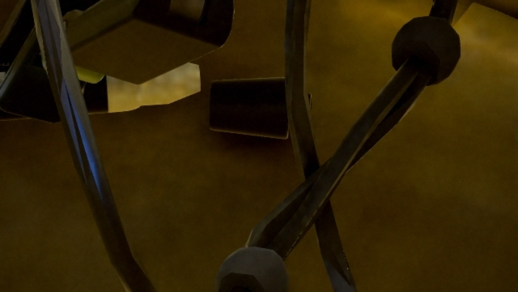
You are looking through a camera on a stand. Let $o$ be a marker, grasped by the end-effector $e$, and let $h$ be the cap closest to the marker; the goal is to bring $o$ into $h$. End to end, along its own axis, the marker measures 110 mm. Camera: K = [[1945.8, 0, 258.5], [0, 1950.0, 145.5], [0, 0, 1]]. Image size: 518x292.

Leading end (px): [199, 78]
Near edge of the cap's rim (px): [210, 105]
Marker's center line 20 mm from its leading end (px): [134, 82]
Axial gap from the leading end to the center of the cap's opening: 4.3 mm
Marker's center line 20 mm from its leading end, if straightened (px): [134, 75]
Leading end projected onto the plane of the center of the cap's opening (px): [213, 78]
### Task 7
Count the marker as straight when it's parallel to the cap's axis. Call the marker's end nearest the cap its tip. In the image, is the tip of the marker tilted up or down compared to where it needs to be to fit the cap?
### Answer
up
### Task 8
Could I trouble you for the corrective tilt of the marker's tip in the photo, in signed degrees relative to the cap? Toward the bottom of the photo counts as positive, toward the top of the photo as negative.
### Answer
+6°
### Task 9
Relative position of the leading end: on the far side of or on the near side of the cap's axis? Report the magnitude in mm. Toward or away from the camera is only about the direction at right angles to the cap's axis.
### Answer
Can't tell exactly from this view: probably between 4.0 mm to the near side and 14.0 mm to the far side. I'd look again from closer, or from another side.
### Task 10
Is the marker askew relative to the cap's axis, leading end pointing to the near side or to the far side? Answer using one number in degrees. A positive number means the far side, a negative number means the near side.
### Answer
8
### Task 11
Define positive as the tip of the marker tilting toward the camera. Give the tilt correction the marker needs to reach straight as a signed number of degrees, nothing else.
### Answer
8
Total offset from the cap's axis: 8.2 mm
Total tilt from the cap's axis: 10 degrees
